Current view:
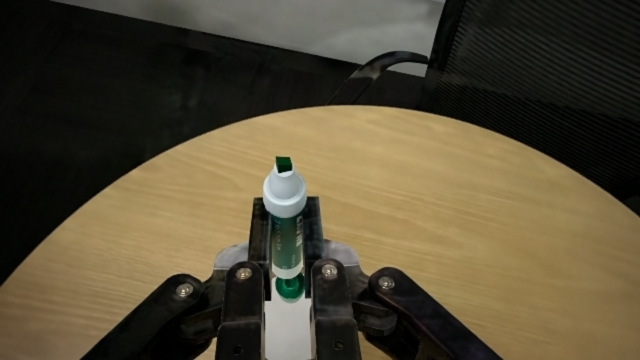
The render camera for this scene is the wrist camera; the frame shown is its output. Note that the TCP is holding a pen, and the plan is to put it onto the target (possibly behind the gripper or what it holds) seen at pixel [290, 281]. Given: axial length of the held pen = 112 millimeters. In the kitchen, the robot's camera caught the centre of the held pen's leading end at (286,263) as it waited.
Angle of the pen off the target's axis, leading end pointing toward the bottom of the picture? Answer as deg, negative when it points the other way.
+3
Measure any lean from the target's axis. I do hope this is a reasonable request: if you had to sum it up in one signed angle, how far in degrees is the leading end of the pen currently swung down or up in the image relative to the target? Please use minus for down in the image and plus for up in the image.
-3°
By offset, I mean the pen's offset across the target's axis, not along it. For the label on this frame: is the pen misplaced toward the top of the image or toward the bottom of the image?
Top
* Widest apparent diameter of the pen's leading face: 32 px
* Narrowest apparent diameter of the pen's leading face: 31 px
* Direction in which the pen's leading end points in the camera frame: [-0.06, 0.49, 0.87]
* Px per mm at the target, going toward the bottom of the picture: 1.7
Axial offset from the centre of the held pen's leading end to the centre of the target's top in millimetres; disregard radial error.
Can't tell exactly from nearly end-on: roughly 0 to 23 mm. A look from the side would settle it.
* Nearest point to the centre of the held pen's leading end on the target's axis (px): (290,275)
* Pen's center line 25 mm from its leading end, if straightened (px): (286,250)
